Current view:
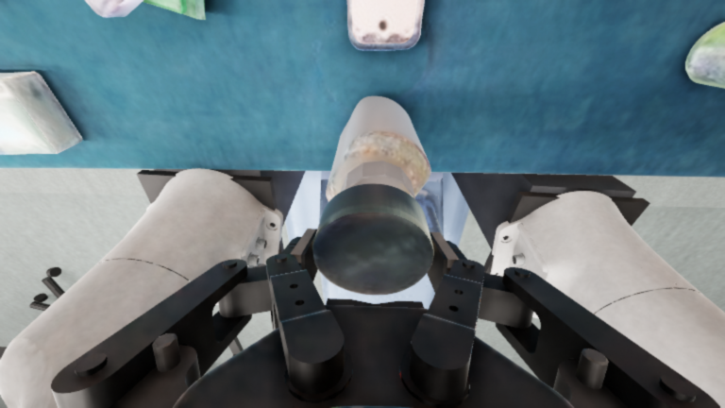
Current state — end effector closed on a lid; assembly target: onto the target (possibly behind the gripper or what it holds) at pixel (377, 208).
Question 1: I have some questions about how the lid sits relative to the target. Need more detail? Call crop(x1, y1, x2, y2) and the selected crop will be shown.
crop(280, 80, 490, 290)
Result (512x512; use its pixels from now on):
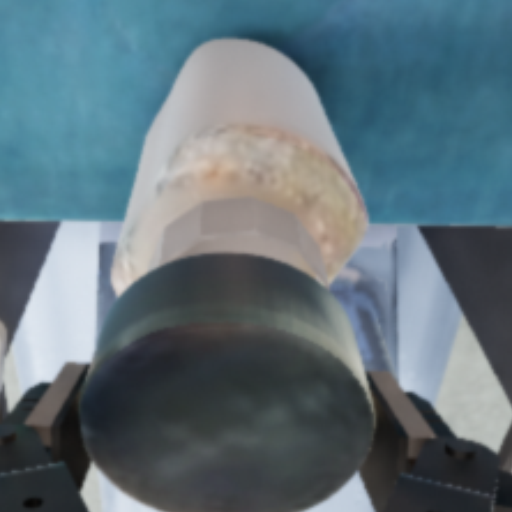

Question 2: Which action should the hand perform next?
Shift the lid 3.3 mm to the right and 11.8 mm away from the viewer. Then slide it straight on.

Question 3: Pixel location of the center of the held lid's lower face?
(226, 361)

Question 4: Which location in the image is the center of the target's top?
(237, 312)

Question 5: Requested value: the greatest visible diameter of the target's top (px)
186

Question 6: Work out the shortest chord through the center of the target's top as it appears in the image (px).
151

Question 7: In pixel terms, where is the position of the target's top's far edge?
(239, 382)

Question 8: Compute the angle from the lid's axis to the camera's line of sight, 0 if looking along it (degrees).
41.0

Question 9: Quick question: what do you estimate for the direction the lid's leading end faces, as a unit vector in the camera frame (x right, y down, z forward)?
[0.04, -0.58, 0.81]

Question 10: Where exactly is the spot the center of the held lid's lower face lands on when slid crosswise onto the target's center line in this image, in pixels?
(241, 397)

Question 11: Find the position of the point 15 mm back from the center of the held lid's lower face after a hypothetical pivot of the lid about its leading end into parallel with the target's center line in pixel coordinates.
(227, 405)

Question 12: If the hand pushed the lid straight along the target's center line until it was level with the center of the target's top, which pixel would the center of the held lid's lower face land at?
(225, 279)
